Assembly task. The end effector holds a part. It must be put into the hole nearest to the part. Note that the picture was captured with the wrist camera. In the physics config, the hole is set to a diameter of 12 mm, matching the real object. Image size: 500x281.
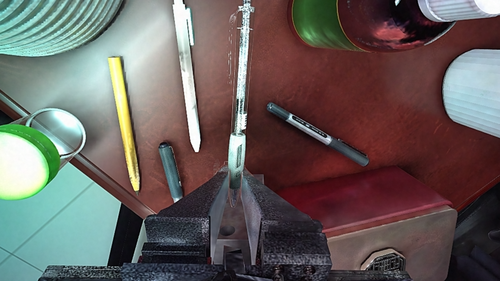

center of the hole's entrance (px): [227, 230]
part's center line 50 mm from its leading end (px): [237, 142]
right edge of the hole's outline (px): [235, 229]
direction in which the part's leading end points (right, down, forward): [-0.08, 0.94, 0.34]
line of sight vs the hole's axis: 51.9°
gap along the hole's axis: 22 mm
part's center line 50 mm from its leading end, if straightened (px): [226, 143]
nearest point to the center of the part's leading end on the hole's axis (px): [224, 206]
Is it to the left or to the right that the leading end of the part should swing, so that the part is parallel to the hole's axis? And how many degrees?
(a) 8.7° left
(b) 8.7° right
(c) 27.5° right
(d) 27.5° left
b
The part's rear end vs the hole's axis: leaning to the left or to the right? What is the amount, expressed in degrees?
right, 8.7°
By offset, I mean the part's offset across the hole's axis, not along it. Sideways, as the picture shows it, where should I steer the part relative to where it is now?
Further left
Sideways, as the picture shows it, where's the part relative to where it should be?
Too far right
